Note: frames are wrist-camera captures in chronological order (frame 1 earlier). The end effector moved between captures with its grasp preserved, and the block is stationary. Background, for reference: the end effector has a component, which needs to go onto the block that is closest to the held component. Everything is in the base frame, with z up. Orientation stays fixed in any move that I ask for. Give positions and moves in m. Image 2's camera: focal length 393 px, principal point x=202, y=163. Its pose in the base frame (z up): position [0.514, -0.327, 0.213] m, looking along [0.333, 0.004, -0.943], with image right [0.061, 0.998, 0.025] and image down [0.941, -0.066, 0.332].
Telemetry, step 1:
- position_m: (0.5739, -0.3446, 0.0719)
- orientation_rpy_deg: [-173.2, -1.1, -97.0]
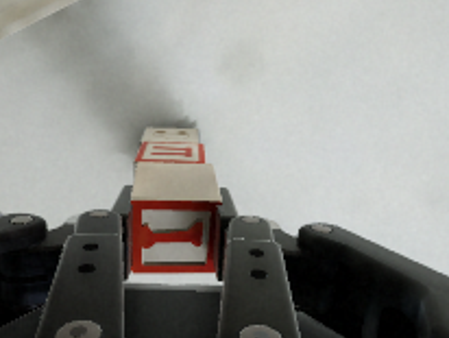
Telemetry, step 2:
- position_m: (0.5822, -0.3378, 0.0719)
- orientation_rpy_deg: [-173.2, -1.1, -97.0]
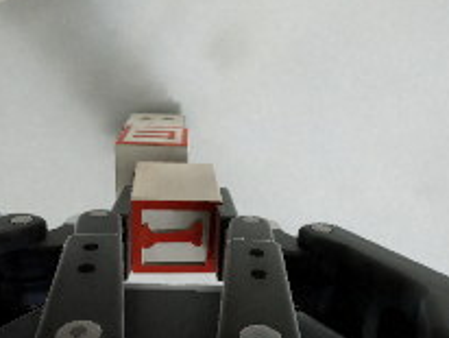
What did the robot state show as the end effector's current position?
(0.5822, -0.3378, 0.0719)

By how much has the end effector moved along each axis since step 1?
(0.0083, 0.0068, 0.0000)
